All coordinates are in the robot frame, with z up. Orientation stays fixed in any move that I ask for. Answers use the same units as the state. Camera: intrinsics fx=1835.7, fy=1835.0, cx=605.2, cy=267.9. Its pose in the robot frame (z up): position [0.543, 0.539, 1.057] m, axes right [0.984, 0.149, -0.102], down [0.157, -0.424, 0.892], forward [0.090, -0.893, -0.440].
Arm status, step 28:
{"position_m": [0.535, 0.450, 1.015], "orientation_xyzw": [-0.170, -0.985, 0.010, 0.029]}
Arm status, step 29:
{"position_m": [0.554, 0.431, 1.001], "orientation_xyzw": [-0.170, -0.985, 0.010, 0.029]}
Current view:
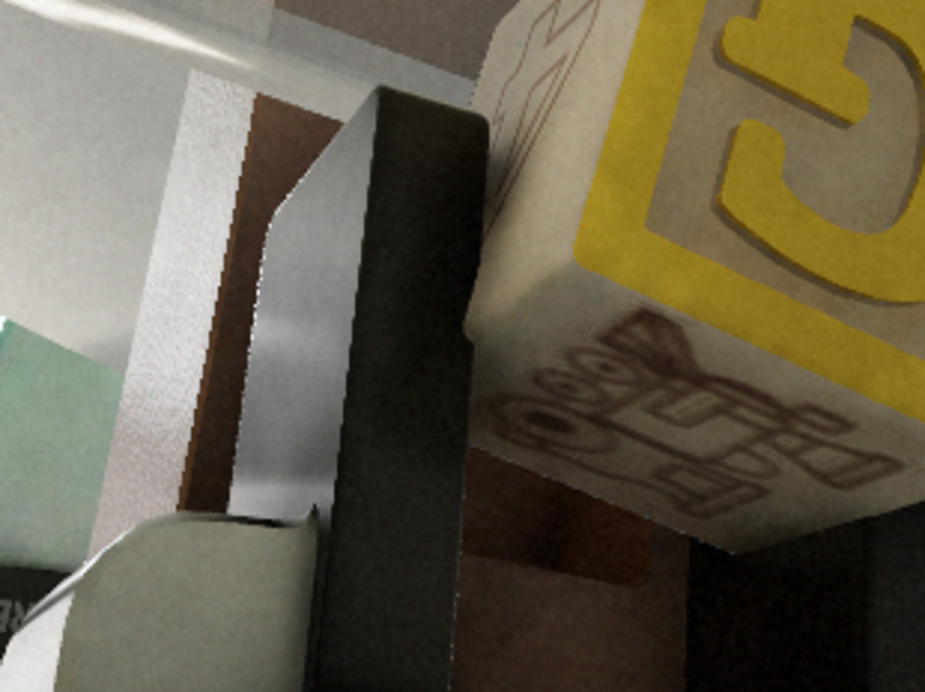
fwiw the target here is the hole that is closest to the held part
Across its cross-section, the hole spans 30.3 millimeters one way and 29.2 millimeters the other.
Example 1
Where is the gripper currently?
[0.554, 0.431, 1.001]

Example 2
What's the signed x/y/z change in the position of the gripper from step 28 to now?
[0.019, -0.019, -0.014]
